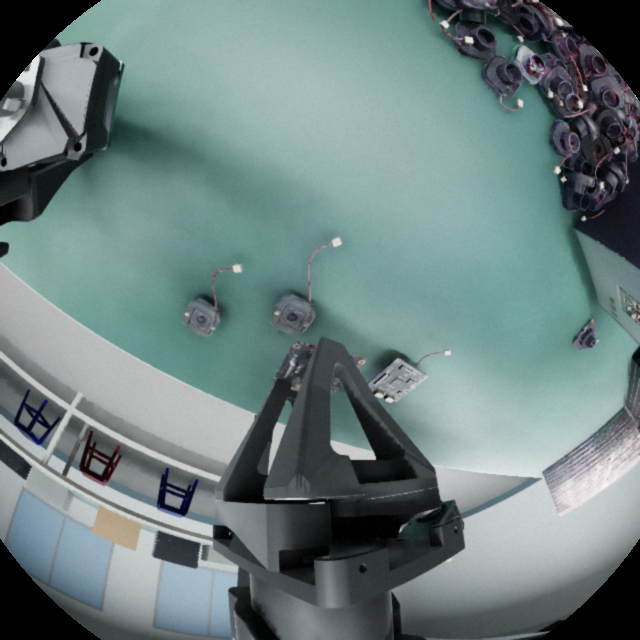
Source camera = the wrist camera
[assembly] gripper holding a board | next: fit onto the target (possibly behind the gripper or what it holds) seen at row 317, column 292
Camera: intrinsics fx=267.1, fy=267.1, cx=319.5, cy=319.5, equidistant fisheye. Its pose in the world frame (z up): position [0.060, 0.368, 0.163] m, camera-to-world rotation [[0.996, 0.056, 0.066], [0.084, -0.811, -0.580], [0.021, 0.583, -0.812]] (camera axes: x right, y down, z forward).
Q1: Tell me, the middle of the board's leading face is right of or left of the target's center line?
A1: right
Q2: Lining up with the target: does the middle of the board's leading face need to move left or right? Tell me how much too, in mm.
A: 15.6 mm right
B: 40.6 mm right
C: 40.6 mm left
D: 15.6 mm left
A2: D
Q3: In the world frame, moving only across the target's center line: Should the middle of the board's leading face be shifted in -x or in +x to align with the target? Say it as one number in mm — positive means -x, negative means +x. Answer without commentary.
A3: +15.7
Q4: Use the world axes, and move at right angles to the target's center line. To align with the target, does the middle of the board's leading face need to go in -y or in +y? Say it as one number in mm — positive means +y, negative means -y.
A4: +6.3
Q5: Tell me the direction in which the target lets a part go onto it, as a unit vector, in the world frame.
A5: [0.00, 0.00, -1.00]
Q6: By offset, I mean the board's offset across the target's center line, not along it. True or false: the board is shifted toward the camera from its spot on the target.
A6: False
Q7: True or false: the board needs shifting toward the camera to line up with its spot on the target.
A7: True
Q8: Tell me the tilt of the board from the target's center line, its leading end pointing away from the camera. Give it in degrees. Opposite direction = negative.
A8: -12
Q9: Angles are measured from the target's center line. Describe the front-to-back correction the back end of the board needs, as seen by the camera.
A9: Leaning toward the camera
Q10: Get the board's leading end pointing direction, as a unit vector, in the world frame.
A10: [0.02, 0.21, -0.98]
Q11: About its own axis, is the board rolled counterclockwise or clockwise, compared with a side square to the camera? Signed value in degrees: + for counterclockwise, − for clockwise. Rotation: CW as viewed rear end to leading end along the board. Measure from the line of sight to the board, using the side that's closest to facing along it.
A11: -21
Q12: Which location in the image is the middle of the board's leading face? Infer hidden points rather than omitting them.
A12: (317, 368)
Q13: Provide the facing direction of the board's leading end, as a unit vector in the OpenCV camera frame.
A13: [0.02, -0.74, 0.67]
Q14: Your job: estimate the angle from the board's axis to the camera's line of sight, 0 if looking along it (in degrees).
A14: 58 deg
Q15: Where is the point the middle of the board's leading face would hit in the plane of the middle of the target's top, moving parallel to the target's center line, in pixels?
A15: (316, 327)
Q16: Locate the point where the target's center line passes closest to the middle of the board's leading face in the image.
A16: (288, 358)
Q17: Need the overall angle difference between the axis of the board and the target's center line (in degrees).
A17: 12 deg
